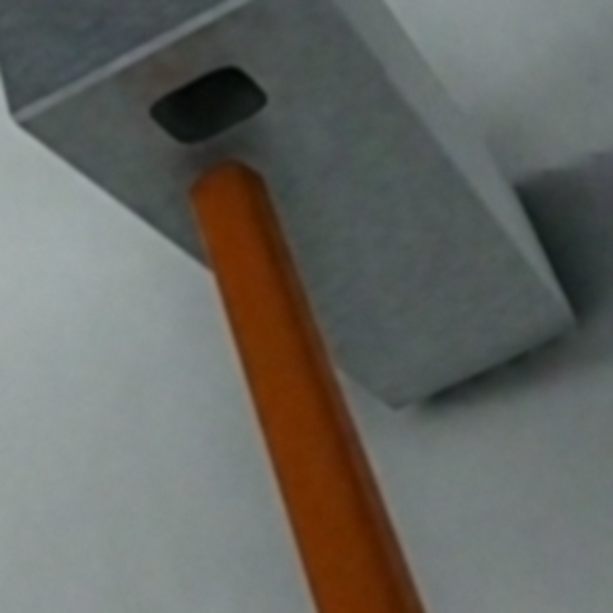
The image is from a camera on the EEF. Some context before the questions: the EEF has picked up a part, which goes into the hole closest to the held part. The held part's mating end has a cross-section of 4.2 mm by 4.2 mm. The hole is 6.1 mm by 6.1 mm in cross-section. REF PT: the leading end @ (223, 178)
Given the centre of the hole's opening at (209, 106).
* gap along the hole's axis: 1.2 mm
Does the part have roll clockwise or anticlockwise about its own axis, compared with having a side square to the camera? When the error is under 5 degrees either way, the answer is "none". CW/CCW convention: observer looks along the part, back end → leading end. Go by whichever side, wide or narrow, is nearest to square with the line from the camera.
anticlockwise
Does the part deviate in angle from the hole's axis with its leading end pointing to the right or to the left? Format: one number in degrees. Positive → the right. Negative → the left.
0
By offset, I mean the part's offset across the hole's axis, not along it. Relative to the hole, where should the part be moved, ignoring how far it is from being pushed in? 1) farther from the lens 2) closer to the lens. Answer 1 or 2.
2
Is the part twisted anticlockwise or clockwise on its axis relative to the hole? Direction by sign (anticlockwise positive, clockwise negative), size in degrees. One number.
+7
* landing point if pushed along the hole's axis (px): (218, 162)
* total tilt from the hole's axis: 1 degree
